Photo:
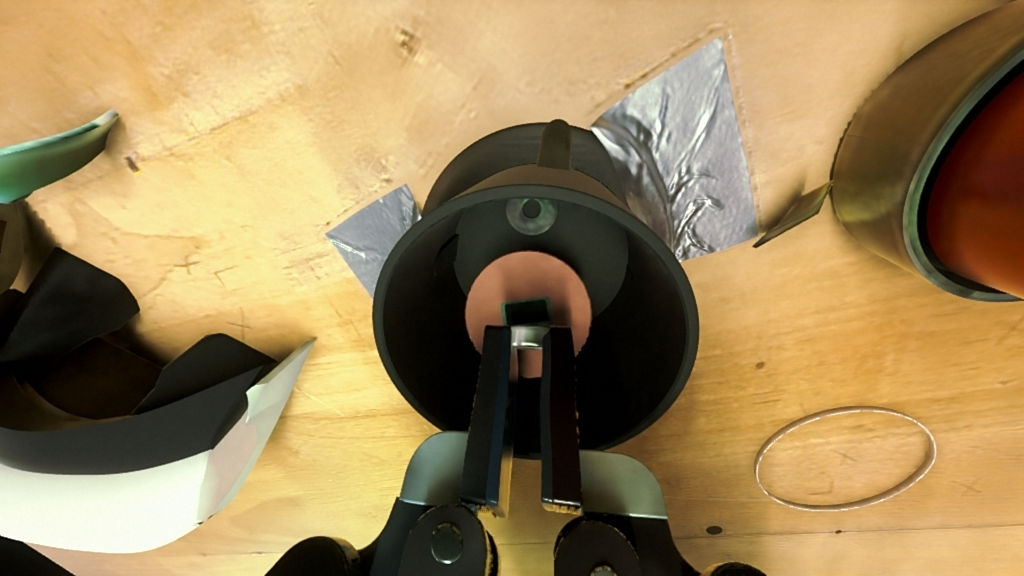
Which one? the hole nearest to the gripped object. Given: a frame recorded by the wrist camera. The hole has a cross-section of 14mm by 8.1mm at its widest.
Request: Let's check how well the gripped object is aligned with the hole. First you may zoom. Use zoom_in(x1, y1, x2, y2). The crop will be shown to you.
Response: zoom_in(470, 290, 620, 440)
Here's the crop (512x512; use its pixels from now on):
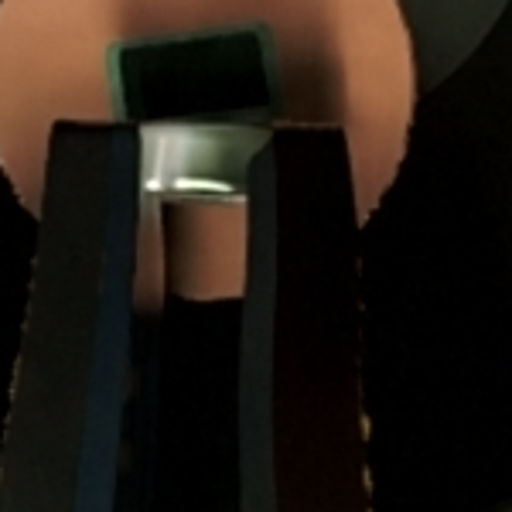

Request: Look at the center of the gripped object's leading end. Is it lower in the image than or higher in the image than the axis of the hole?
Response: lower

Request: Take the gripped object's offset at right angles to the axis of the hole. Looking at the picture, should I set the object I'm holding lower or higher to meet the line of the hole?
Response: higher

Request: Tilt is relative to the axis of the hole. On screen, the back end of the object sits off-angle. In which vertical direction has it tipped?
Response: Up

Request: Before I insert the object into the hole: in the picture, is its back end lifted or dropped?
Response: Lifted

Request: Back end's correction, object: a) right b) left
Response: b

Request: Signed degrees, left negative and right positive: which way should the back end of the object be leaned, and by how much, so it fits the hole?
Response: -3°

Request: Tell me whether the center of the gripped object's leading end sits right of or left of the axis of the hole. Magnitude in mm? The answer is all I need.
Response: right, 3 mm

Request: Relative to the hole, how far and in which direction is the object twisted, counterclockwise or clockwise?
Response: It's twisted 10° clockwise.

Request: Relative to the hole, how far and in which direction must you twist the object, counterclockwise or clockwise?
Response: Twist it 10° counterclockwise.

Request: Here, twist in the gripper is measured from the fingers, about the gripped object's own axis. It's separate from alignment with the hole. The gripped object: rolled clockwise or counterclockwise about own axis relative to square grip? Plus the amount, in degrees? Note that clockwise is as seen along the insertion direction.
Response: clockwise, 2°
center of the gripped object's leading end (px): (217, 178)
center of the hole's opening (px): (192, 80)
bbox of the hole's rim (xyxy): [116, 29, 271, 131]
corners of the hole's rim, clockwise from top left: (116, 49), (259, 29), (271, 113), (127, 131)
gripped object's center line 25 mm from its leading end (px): (204, 157)

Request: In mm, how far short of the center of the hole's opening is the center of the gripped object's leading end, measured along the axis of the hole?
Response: Can't tell exactly when looking along the axis: roughly 0 to 9 mm. A look from the side would settle it.
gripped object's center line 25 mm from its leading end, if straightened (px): (187, 227)
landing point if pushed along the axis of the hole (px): (222, 170)
